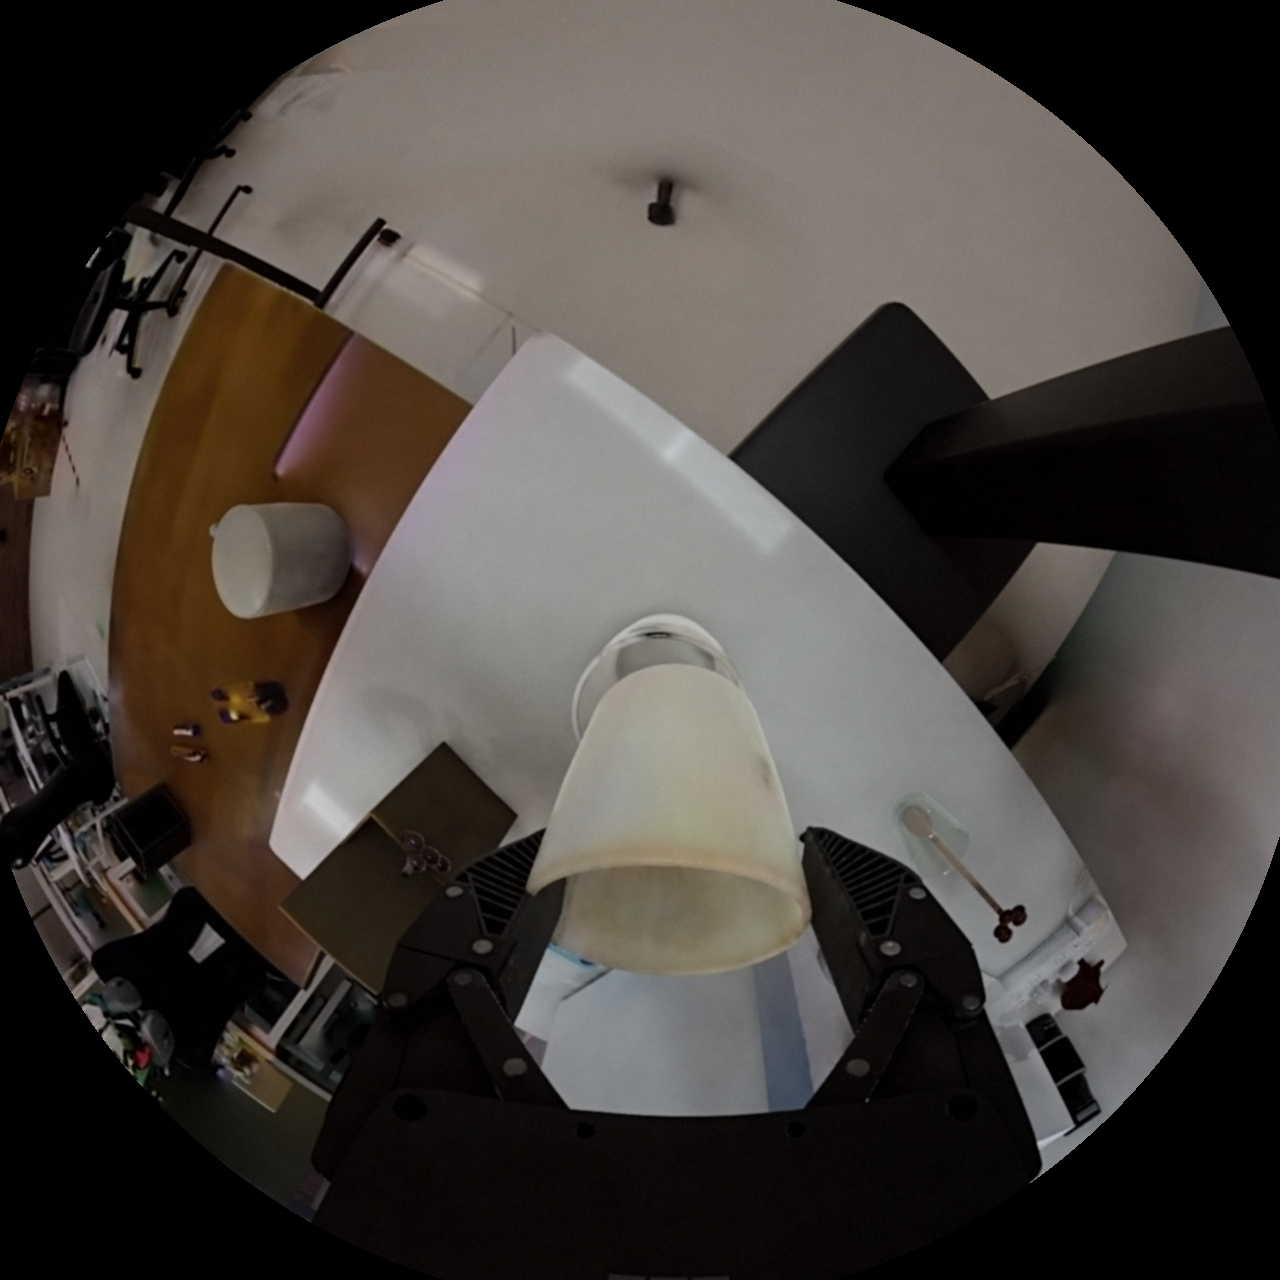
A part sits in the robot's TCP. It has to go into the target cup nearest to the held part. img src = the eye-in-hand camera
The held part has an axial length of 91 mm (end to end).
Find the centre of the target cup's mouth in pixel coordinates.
(660, 721)
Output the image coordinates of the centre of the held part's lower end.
(675, 727)
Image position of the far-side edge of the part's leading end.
(671, 780)
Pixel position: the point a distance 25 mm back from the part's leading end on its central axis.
(673, 771)
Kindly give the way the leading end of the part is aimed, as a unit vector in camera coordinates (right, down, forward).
[0.09, -0.50, 0.86]
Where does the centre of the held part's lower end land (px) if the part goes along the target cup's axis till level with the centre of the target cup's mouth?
(675, 714)
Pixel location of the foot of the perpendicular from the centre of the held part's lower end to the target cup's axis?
(658, 735)
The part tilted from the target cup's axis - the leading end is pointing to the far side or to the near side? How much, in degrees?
17 degrees to the near side
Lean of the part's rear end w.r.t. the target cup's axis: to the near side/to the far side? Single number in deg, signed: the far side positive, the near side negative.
17
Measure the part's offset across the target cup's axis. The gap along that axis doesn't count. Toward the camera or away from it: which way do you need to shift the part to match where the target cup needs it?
Away
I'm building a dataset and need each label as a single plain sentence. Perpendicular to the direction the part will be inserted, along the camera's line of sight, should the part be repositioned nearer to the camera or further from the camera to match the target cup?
It should be repositioned further from the camera.
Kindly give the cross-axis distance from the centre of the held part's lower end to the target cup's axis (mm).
7.8
